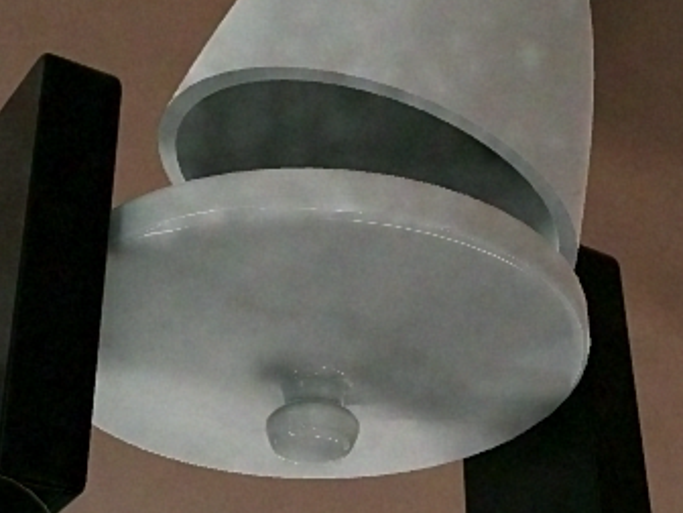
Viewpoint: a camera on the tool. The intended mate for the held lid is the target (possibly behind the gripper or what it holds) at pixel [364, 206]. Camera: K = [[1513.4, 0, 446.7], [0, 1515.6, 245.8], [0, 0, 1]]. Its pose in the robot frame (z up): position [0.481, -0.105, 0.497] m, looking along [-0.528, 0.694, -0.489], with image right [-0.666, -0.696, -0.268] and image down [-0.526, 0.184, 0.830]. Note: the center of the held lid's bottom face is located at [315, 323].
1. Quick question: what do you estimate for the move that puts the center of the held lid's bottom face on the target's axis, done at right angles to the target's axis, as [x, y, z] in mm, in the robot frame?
[-0.6, -0.2, 0.0]
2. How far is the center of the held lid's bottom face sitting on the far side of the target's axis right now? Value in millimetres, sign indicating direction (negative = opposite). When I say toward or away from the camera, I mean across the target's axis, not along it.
-0.2
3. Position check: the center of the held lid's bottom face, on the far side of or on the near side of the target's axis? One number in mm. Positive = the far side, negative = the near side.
-0.2
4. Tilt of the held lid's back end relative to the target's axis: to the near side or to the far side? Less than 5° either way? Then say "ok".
near side
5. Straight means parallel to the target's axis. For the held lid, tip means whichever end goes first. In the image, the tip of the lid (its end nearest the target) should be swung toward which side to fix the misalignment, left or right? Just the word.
right
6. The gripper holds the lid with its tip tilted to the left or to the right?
The tip is tilted to the left.
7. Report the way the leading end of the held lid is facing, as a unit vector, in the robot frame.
[0.17, 0.24, -0.96]
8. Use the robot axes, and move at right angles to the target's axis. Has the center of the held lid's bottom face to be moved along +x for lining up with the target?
no
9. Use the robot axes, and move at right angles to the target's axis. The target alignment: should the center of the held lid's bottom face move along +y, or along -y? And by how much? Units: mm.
0.2 mm -y
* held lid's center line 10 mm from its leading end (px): [312, 419]
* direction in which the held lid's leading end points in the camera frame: [-0.02, -0.84, 0.54]
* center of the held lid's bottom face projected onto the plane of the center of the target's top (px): [358, 203]
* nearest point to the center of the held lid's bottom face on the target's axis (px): [321, 326]
